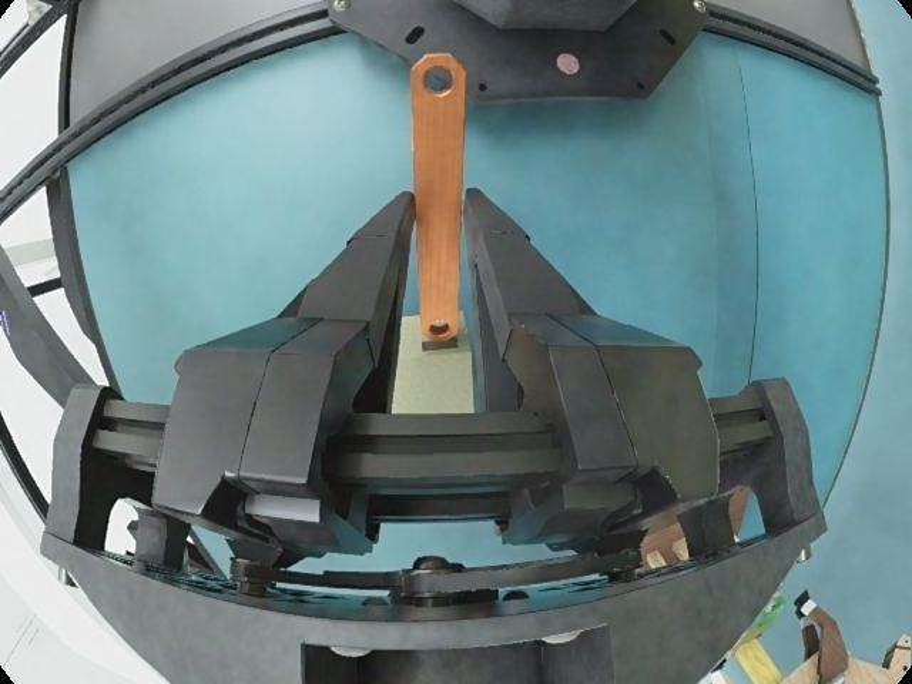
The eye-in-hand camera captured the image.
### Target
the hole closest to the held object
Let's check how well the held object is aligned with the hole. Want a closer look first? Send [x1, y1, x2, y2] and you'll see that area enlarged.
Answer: [350, 240, 500, 390]
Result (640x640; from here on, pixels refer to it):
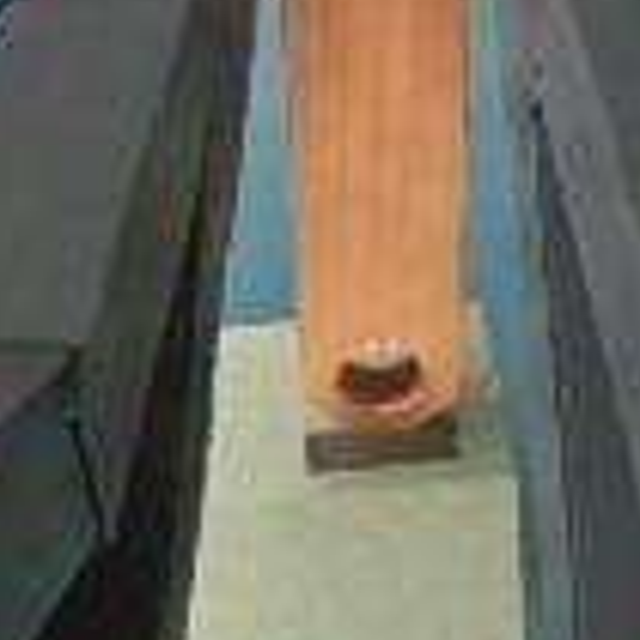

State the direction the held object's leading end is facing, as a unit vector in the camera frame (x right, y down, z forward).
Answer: [-0.02, 0.67, 0.74]

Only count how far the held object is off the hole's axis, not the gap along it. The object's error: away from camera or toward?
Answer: Away from the camera.

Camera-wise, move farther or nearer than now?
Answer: Nearer

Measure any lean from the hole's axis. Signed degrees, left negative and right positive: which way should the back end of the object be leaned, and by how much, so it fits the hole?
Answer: -4°

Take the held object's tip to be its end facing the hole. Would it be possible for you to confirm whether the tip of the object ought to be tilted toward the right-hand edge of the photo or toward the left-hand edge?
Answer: It ought to be tilted toward the right-hand edge.

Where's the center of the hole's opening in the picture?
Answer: [383, 446]

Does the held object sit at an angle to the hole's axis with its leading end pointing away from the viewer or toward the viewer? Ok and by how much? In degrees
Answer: away, 11°

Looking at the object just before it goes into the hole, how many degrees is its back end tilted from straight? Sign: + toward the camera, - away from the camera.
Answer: +11°

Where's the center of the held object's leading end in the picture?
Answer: [380, 409]

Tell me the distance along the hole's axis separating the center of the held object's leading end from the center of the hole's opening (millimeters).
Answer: 2 mm

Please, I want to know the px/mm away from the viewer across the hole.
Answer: 6.4

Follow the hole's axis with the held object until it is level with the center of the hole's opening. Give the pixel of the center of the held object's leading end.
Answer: [382, 429]

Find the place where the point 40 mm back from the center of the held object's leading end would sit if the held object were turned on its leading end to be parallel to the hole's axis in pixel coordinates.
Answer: [339, 18]

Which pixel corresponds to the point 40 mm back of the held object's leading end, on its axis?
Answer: [376, 59]
